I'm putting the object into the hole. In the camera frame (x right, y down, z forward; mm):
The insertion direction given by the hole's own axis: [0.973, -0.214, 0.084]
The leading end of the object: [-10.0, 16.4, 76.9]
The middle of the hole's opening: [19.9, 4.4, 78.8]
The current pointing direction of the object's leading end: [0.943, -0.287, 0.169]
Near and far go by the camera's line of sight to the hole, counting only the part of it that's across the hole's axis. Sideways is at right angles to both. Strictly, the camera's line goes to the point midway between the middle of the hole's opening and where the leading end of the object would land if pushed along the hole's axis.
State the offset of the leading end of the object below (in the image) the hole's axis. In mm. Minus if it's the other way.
5.2

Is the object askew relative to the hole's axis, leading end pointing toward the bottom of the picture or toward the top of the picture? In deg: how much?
5 degrees up

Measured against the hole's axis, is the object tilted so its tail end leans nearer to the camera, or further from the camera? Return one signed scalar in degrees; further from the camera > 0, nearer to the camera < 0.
-4

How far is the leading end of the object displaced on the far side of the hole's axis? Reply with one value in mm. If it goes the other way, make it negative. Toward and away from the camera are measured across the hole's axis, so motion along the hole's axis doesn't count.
1.5
